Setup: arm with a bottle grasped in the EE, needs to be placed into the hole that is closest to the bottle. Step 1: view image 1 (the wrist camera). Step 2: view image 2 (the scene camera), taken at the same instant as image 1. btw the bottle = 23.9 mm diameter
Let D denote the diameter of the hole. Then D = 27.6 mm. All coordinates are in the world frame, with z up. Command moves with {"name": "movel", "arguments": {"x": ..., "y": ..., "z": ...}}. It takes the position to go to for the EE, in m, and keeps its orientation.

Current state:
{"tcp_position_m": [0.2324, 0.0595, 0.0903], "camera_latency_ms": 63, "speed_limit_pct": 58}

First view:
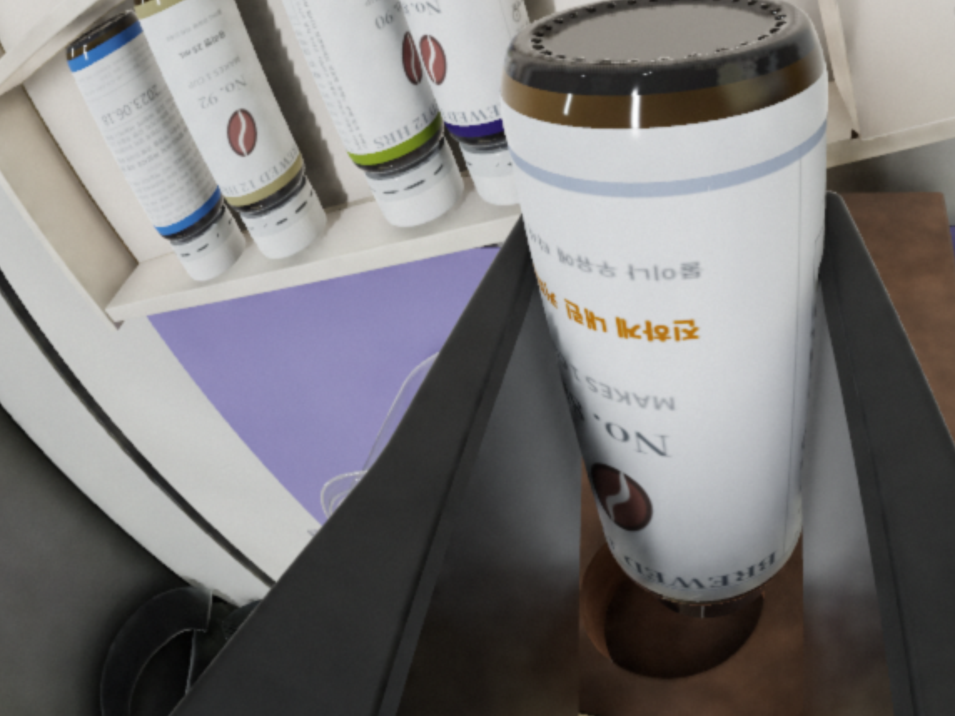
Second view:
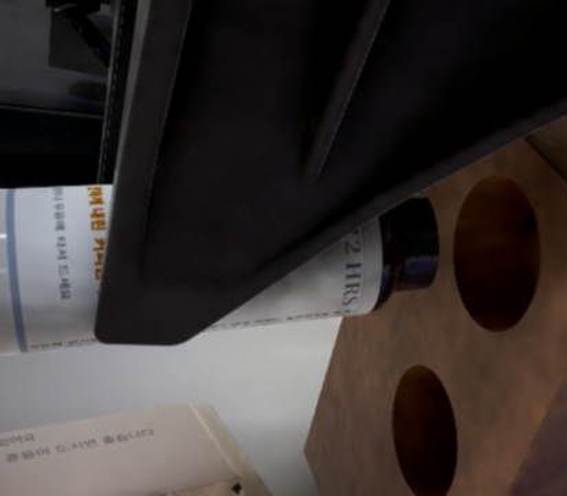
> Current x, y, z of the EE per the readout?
[0.2324, 0.0595, 0.0903]
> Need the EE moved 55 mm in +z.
{"name": "movel", "arguments": {"x": 0.2324, "y": 0.0595, "z": 0.1453}}
